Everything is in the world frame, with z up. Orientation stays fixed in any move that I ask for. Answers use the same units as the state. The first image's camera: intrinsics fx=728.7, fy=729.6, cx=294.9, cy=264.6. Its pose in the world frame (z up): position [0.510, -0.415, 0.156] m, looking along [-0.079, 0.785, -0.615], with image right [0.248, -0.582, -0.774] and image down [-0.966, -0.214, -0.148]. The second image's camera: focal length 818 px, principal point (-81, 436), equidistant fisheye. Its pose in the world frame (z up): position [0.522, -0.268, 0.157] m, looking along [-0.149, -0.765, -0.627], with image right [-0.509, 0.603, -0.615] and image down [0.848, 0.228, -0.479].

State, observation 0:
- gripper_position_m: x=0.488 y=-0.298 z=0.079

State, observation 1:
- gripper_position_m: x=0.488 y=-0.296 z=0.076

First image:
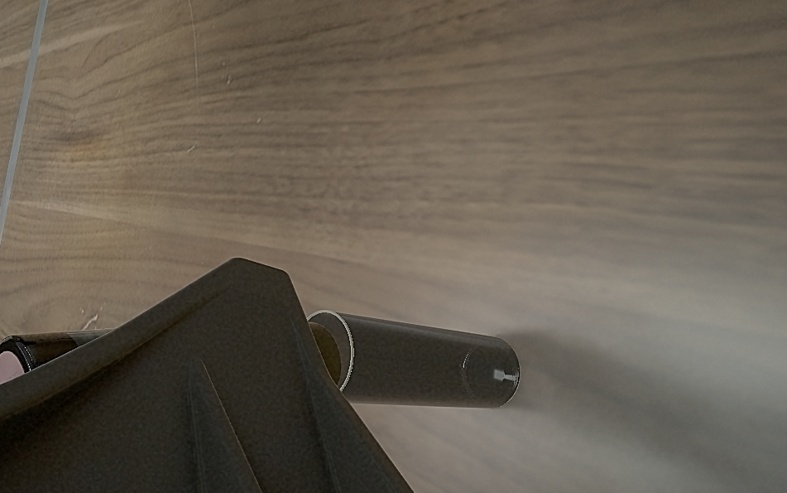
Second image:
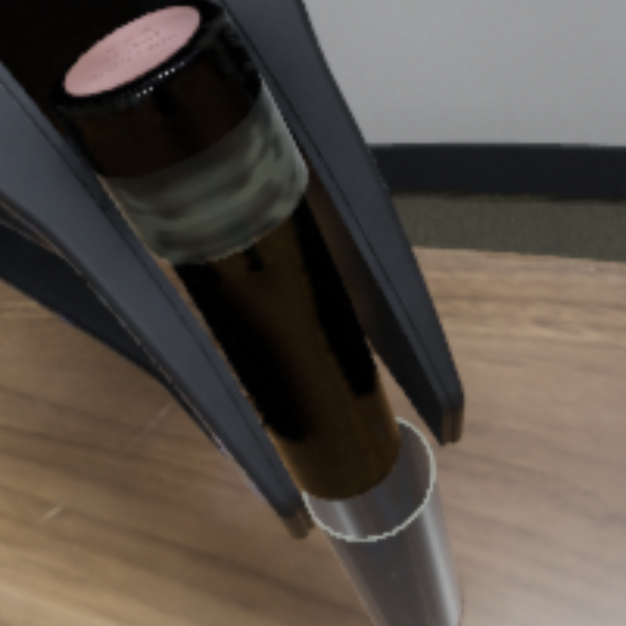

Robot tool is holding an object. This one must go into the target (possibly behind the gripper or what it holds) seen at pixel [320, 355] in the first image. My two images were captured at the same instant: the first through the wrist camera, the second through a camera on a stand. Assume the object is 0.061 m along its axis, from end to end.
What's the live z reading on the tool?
0.076 m
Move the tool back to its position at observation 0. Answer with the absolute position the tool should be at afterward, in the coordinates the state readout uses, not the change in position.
x=0.488 y=-0.298 z=0.079
